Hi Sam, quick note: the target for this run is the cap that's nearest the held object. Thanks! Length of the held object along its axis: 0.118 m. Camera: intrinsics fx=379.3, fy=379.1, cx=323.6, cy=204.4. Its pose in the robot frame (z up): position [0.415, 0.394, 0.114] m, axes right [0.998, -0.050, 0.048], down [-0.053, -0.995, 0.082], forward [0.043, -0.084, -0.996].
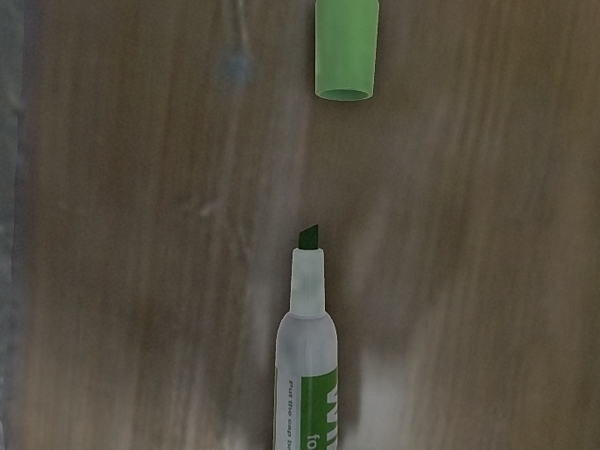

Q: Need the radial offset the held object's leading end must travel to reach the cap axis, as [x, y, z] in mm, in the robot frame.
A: [7.7, -0.7, -6.7]
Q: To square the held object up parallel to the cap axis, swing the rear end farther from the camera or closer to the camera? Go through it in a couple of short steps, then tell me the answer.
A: Leading end at [312, 224]
50 mm back along its center line: [309, 414]
If it were straight, that would be at [306, 407]
The difference has a component of 7.7 px closer to the camera
At about 2.32 px/mm, that's 7.7 / 2.32 = 3.3 mm
Its rear end leans asin(3.3 / 50) = 4° that way, so its leading end points farther from the camera
Answer: farther
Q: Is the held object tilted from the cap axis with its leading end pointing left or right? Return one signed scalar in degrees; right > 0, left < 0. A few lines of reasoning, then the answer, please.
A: Leading end at [312, 224]
50 mm back along its center line: [309, 414]
If it were straight, that would be at [306, 407]
The difference has a component of 3.1 px right
At about 3.75 px/mm, that's 3.1 / 3.75 = 0.8 mm
Its rear end leans asin(0.8 / 50) = 1° that way, so its leading end points left
Answer: -1
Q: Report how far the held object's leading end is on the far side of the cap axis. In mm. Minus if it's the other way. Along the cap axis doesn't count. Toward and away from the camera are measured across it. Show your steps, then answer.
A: Leading end at [312, 224], cap at [343, 95]
Gap along the axis ≈ 34.8 mm
Pushed straight in, it lands at [316, 88]
Its miss has a component of 6.1 px closer to the camera
Scale that way ≈ 0.84 px/mm
Offset = 6.1 / 0.84 = 7.3 mm
Answer: -7.3
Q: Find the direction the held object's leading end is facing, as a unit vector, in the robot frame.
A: [0.07, 1.00, -0.07]
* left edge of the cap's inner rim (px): [319, 94]
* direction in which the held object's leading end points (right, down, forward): [0.02, -1.00, -0.01]
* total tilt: 4°
